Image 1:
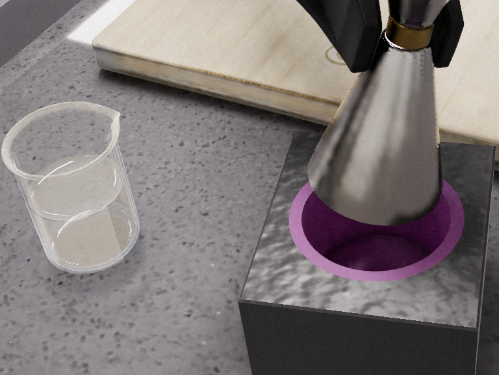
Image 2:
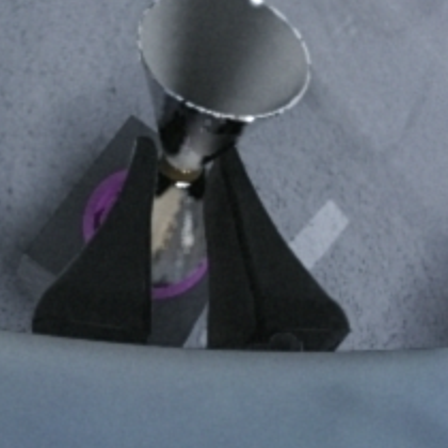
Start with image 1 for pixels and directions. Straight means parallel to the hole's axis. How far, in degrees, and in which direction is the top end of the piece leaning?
11° to the right
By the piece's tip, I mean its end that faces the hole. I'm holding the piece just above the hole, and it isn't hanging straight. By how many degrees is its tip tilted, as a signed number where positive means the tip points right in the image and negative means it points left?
-11°
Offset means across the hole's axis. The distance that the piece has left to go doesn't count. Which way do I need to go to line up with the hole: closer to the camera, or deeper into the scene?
Closer to the camera.
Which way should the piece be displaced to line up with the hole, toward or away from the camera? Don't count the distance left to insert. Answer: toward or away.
toward
